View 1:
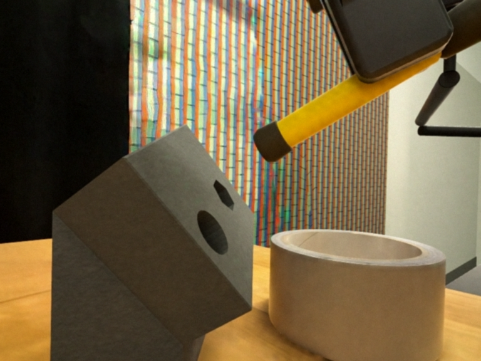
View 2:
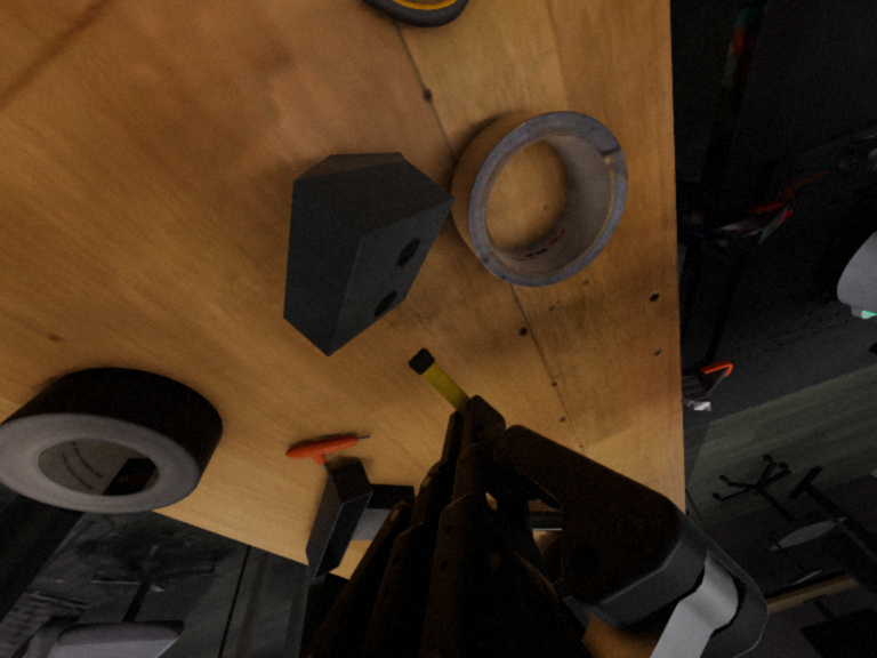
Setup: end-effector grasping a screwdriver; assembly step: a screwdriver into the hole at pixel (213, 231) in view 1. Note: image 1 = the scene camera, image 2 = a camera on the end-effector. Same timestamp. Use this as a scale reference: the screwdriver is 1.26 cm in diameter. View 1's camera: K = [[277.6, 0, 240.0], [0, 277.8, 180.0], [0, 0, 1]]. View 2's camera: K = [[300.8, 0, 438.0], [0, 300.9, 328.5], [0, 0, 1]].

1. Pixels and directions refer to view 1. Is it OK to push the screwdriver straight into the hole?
No. Swing the screwdriver's tail end 3.3° toward the top of the picture and 8.8° away from the viewer, pivoting on its leading end. Shift the screwdriver 15 mm toward the bottom of the picture and 3 mm away from the viewer. Then guide it straight in.
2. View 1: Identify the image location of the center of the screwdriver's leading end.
(262, 148)
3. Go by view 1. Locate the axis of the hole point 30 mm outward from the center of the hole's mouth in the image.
(281, 189)
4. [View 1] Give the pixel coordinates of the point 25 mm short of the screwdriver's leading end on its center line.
(330, 107)
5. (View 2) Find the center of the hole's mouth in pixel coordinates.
(385, 303)
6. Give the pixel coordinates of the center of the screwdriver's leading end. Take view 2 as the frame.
(415, 355)
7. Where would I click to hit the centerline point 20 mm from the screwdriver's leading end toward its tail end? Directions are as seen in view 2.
(442, 383)
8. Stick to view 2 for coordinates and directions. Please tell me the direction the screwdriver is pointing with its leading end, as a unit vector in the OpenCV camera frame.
[-0.70, -0.72, -0.04]
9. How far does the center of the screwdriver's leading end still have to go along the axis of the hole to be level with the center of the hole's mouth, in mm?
32 mm
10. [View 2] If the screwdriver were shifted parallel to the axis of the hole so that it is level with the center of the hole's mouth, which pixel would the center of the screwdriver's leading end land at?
(368, 314)
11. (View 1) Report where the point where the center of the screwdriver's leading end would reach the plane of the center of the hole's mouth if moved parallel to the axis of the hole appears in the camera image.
(188, 198)
